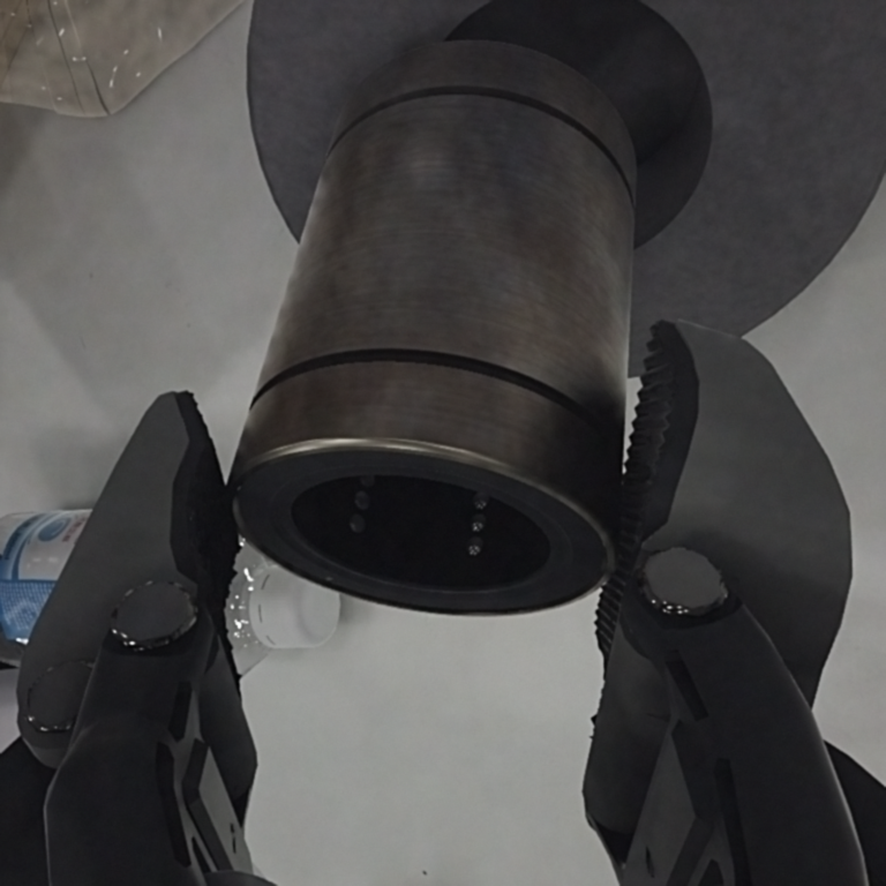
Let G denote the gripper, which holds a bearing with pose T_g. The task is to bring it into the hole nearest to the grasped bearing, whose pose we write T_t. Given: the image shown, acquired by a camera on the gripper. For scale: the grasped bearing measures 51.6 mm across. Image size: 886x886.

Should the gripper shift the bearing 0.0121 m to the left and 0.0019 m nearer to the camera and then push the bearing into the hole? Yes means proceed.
No. That move goes the wrong way. Tilt the bearing's tail end 14.5° nearer to the camera, pivoting on its leading end. Move the bearing 0.0121 m to the right and 0.0019 m nearer to the camera. Then slide it straight in.
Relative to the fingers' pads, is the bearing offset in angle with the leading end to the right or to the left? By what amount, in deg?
6.9° right
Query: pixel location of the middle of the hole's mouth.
(557,142)
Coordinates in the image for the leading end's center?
(482,174)
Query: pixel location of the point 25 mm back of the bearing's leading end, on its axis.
(463,286)
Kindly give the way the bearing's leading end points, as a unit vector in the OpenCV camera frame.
[0.14, -0.85, 0.50]
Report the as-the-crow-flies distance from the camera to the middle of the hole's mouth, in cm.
16.8 cm
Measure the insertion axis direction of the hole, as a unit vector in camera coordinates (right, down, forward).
[0.14, -0.69, 0.70]
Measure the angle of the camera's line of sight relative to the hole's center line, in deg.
25.6
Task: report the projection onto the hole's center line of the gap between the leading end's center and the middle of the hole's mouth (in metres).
0.0125
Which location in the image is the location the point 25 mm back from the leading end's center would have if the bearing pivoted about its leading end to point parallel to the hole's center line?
(463,254)
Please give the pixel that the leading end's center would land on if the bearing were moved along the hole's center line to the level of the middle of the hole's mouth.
(490,141)
